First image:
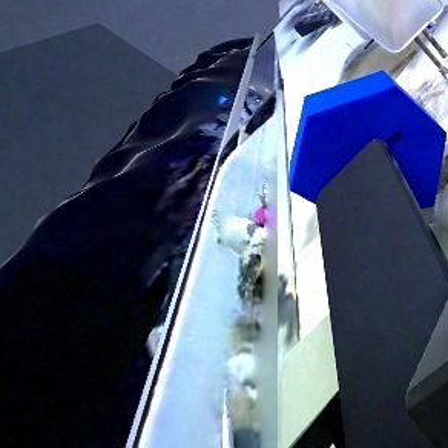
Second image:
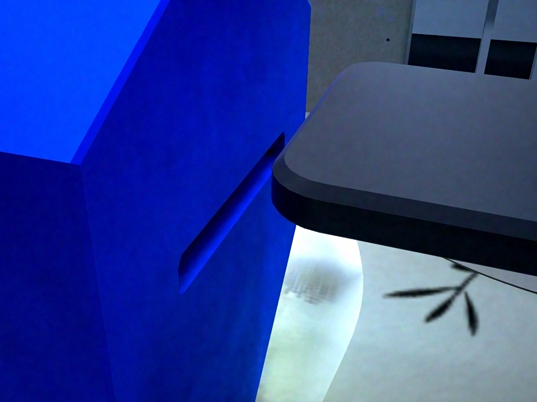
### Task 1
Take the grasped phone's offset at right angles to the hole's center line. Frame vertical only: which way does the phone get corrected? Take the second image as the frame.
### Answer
Toward the bottom

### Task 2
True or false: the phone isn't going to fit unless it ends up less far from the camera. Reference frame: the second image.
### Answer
False
